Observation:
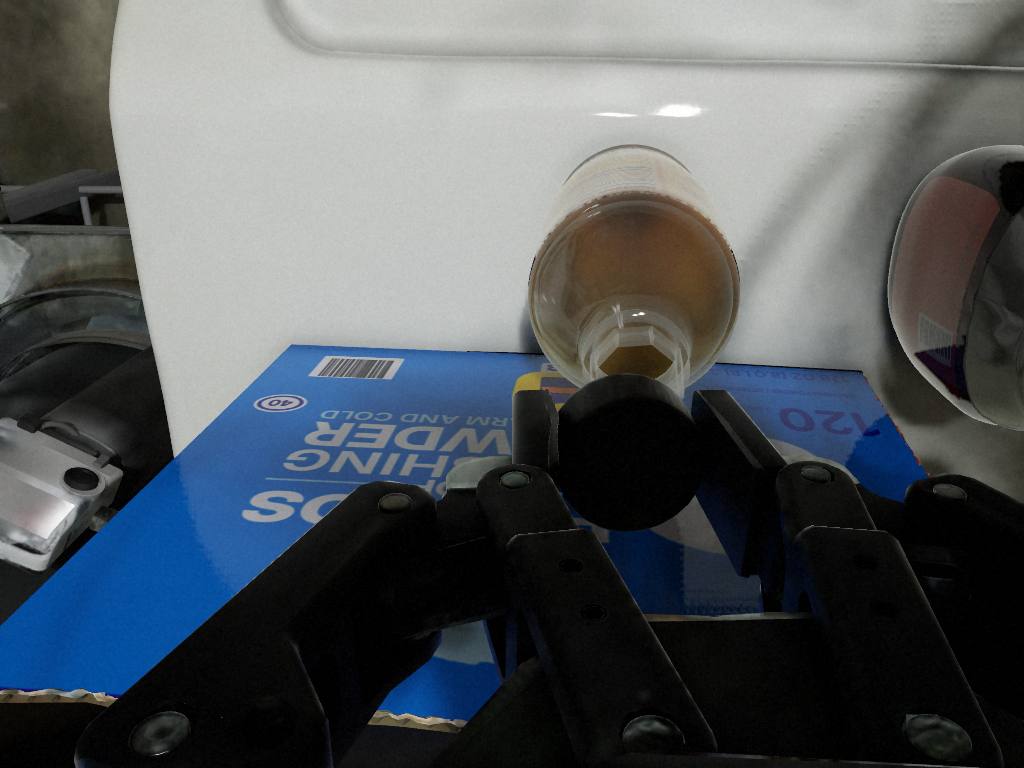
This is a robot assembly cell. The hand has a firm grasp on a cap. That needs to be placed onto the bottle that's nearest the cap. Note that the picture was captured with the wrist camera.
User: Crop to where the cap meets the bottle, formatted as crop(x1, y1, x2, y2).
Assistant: crop(460, 270, 780, 590)
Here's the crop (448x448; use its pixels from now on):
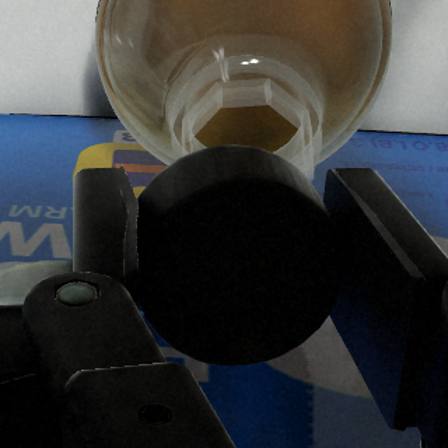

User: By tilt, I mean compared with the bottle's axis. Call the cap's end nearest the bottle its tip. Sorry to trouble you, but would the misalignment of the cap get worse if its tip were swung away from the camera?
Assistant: Yes

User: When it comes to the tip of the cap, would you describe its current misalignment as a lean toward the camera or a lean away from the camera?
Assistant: Away

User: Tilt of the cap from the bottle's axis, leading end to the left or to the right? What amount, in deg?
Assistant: 10° left

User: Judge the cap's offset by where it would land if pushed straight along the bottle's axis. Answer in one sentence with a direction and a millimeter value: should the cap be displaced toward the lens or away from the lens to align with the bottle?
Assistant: It should be displaced 4 mm away from the lens.
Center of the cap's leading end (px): (225, 238)
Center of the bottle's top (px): (248, 159)
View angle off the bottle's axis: 24°
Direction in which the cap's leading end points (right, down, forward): [-0.05, -0.36, 0.93]
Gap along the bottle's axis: 37 mm
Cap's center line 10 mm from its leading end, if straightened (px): (225, 272)
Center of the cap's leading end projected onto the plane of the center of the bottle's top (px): (225, 141)
